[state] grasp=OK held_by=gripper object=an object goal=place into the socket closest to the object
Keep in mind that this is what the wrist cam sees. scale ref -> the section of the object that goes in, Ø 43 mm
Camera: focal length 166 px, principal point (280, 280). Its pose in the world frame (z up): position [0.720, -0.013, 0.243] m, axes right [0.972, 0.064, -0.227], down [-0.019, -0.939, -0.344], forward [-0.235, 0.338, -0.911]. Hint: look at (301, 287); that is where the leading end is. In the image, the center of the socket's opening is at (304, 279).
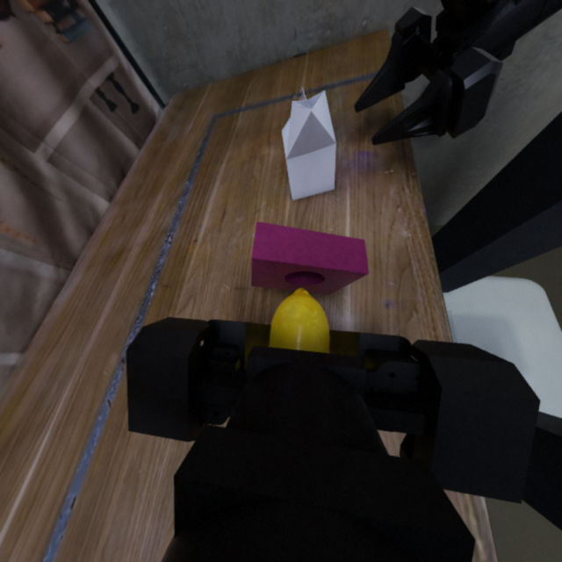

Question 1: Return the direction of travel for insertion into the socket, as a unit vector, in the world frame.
[0.00, 1.00, 0.00]
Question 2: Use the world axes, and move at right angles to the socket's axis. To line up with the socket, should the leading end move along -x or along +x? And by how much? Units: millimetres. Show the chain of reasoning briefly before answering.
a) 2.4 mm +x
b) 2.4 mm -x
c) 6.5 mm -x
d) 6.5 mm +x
Move right ≈ 2.9 mm, along [0.99, 0.00, -0.11]
Move farther from the camera ≈ 4.1 mm, along [-0.11, 0.00, -0.99]
x: 2.9 × 0.99 + 4.1 × -0.11 = 2.4 mm
=> a
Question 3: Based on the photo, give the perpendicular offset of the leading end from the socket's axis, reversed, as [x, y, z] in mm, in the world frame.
[2.4, 0.0, -4.4]
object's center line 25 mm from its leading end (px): (300, 311)
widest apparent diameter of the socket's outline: 40 px
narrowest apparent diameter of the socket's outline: 14 px
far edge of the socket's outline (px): (304, 285)
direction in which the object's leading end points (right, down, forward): [0.08, -0.95, 0.31]
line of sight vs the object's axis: 74°
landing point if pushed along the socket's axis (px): (301, 277)
